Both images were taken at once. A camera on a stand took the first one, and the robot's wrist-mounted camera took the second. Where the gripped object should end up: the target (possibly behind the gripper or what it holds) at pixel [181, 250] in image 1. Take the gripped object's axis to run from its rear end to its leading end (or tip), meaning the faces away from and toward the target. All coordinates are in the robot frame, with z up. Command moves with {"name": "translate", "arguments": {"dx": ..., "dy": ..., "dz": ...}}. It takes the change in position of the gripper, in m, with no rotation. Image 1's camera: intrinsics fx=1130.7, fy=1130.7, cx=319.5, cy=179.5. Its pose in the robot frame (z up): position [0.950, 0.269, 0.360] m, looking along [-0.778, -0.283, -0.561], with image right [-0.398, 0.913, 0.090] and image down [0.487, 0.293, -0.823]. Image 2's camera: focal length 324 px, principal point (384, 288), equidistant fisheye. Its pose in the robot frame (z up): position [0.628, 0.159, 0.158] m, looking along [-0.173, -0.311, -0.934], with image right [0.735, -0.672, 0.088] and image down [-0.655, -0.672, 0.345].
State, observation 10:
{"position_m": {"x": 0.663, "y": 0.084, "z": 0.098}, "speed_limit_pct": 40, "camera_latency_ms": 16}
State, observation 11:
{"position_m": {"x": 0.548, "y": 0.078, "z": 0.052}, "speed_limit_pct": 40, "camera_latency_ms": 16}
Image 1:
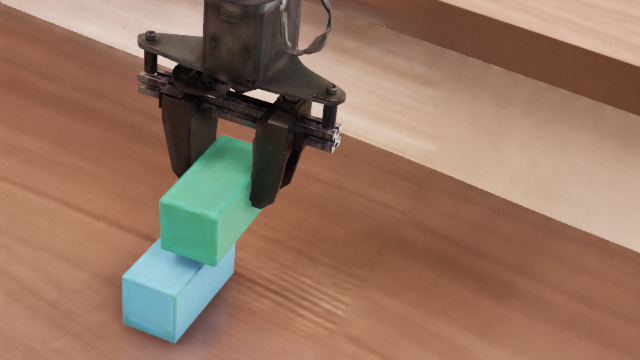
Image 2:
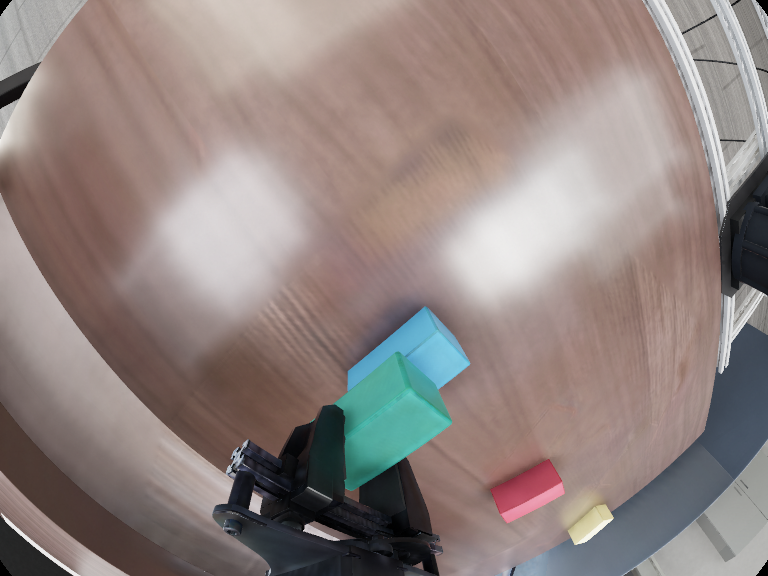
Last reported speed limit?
40%
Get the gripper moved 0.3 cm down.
{"name": "translate", "arguments": {"dx": 0.000, "dy": 0.000, "dz": -0.003}}
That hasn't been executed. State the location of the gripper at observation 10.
{"x": 0.663, "y": 0.084, "z": 0.098}
